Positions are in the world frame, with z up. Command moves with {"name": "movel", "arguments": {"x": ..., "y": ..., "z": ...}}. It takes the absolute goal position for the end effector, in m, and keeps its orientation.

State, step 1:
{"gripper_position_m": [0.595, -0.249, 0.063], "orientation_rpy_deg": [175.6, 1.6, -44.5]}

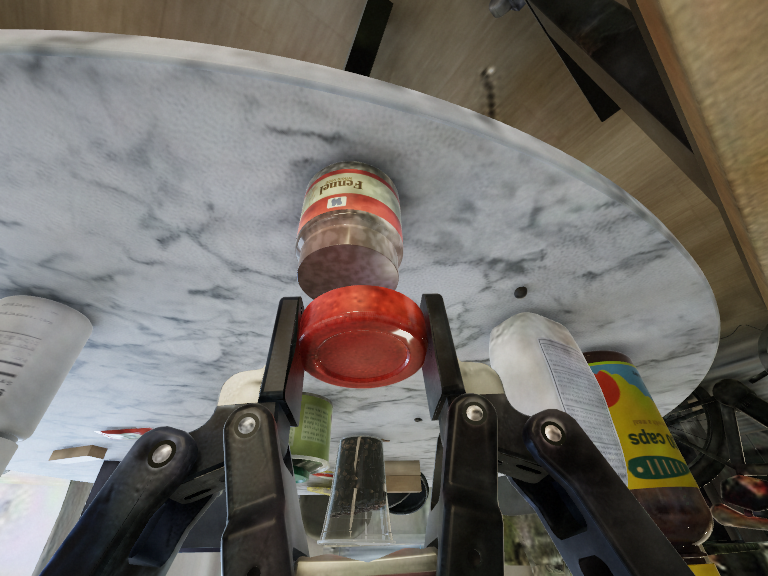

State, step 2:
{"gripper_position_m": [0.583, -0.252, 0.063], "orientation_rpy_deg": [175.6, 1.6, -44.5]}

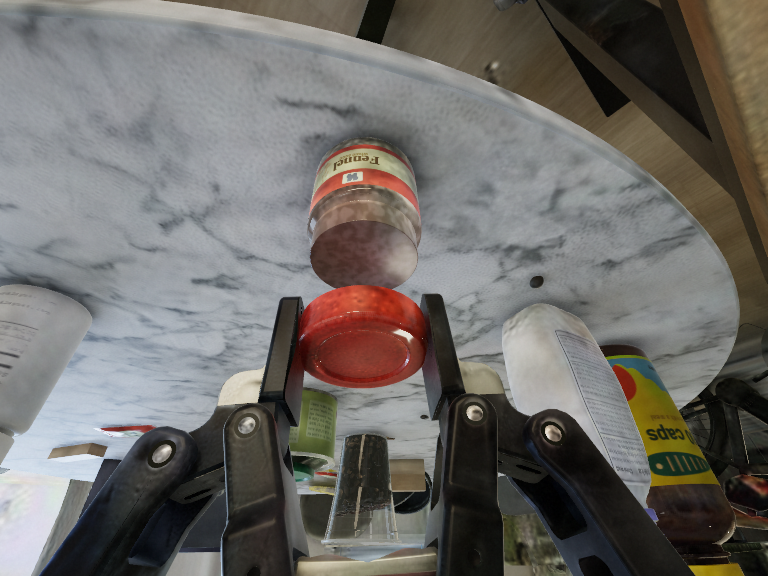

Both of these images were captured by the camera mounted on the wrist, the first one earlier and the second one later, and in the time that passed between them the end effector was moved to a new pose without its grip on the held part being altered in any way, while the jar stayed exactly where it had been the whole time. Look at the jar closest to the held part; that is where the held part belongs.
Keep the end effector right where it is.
{"name": "movel", "arguments": {"x": 0.583, "y": -0.252, "z": 0.063}}

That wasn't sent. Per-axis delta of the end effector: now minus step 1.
[-0.012, -0.003, 0.000]

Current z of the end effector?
0.063

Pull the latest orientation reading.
[175.6, 1.6, -44.5]
